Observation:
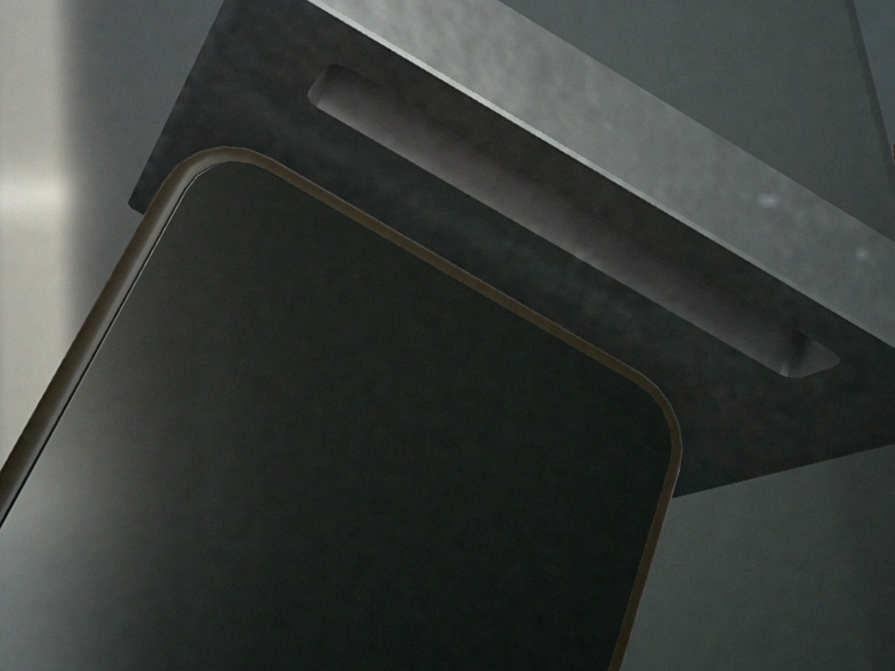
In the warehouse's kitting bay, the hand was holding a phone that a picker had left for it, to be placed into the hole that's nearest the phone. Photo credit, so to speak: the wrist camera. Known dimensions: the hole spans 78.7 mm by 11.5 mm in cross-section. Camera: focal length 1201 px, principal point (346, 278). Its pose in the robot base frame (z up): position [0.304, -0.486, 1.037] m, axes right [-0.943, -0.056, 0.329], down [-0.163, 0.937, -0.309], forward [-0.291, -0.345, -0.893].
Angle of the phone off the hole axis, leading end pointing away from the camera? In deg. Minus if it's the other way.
0
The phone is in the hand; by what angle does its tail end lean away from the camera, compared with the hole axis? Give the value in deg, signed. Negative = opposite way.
0
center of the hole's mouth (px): (578, 231)
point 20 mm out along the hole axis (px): (530, 361)
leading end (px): (450, 275)
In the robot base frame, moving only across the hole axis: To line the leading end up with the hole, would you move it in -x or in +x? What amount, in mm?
-x, 10.4 mm
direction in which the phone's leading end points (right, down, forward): [0.38, -0.82, 0.42]
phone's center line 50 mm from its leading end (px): (300, 633)
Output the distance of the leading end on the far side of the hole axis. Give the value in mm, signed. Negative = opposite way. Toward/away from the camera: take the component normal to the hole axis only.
5.4
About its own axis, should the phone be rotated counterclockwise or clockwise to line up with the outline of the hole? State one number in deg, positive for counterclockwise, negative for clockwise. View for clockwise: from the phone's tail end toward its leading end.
1
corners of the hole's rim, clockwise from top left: (331, 57), (849, 361), (791, 380), (302, 99)
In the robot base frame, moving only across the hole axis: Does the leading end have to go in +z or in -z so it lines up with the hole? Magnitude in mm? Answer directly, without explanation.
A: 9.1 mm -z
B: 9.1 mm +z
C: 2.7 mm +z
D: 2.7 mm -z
B
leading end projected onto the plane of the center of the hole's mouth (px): (476, 214)
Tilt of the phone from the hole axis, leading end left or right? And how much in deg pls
0°
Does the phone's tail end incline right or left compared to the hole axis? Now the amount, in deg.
0°
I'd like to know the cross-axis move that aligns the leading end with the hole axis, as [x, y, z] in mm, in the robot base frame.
[-10.4, 3.8, 9.1]
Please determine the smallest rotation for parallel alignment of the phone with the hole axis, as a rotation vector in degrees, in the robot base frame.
[0, 0, 0]
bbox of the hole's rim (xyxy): [302, 57, 849, 380]
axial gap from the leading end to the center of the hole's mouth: 10.0 mm
